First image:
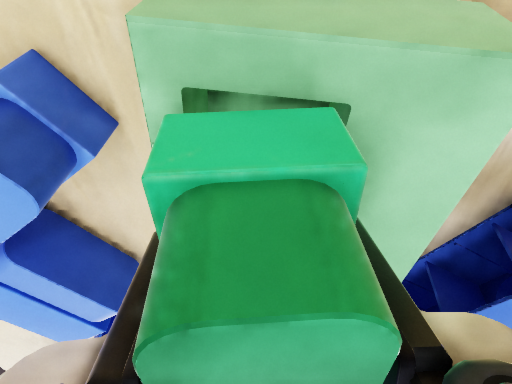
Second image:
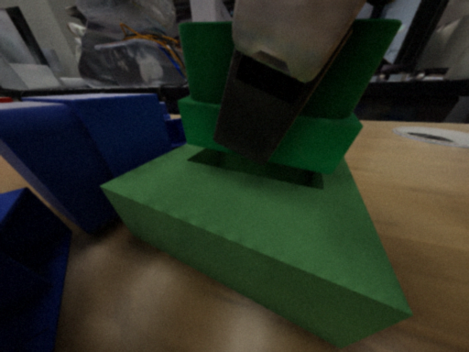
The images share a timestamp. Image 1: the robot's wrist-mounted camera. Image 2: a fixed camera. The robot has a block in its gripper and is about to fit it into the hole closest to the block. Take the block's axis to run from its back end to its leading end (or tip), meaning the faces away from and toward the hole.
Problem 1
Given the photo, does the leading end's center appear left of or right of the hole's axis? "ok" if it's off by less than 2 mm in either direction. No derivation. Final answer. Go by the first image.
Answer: ok
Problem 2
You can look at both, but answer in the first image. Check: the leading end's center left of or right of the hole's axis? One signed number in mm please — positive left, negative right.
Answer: -0.3
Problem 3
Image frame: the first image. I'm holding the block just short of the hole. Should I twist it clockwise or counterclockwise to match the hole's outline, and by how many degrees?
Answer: Clockwise, 5 degrees.
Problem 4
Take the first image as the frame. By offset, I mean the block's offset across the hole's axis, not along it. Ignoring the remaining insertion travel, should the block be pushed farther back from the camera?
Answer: Yes.
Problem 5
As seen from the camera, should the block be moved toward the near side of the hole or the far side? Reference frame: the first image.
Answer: far
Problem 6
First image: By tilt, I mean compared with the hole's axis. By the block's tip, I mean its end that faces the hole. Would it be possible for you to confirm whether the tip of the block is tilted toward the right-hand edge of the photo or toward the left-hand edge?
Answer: It is tilted toward the left-hand edge.
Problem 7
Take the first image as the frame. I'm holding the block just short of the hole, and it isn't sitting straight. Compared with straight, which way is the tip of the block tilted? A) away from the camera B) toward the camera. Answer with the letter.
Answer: A
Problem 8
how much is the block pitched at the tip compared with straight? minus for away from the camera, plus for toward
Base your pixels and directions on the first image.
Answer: -6°
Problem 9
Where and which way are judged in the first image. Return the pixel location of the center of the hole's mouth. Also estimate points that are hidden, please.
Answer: (255, 209)
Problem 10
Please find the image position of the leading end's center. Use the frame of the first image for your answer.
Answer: (254, 233)
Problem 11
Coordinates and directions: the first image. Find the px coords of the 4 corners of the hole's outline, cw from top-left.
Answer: (180, 86), (352, 104), (300, 281), (199, 269)
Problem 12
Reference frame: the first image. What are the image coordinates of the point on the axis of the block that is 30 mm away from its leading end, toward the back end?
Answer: (263, 363)
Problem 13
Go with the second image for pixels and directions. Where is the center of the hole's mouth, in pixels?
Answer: (253, 157)
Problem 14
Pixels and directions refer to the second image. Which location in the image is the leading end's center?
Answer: (258, 140)
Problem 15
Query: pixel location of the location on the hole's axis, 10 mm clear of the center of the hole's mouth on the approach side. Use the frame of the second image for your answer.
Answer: (254, 139)
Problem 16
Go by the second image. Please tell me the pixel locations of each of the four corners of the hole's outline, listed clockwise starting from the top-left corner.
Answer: (185, 160), (217, 140), (320, 155), (324, 190)
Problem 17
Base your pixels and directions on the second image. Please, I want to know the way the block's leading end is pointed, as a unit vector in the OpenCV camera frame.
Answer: [-0.02, 0.73, 0.68]
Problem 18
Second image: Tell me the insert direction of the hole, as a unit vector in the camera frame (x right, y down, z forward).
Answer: [0.02, 0.84, 0.54]
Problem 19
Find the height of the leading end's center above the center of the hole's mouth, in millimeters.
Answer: 9.8 mm
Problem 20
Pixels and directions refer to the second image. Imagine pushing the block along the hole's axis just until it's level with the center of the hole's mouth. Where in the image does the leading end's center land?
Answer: (257, 158)
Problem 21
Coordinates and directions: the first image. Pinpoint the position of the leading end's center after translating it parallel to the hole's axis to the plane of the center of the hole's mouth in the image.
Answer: (257, 204)
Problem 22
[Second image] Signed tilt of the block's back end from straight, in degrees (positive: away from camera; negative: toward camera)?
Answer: -10°
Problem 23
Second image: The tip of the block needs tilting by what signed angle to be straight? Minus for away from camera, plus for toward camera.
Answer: +10°
